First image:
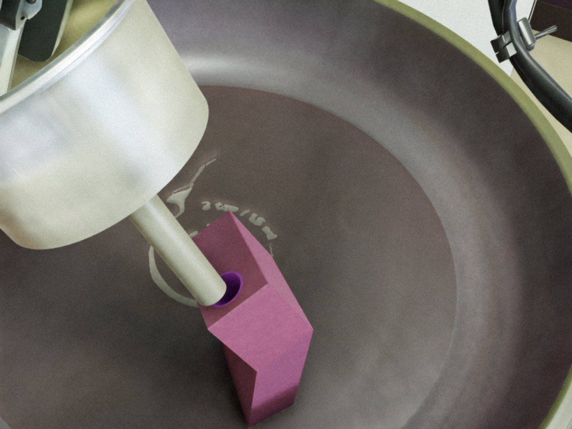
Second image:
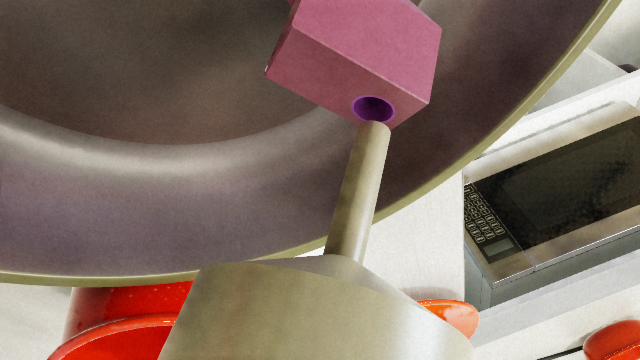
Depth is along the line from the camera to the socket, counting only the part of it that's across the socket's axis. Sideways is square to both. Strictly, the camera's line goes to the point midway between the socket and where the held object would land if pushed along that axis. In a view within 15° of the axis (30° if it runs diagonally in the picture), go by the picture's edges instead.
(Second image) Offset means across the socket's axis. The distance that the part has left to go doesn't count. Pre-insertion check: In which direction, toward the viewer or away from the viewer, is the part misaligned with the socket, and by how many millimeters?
Away from the viewer, 4 mm
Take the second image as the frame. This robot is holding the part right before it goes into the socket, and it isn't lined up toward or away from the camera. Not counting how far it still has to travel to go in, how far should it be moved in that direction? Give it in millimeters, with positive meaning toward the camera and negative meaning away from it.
+4 mm
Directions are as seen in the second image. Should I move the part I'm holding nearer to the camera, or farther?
I should move it nearer.
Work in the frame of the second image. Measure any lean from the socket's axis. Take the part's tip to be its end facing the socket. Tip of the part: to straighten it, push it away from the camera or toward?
Toward
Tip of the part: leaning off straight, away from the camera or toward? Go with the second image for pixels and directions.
Away
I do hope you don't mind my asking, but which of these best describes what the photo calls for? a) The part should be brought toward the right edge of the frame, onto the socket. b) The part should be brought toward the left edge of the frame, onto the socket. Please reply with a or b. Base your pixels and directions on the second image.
b
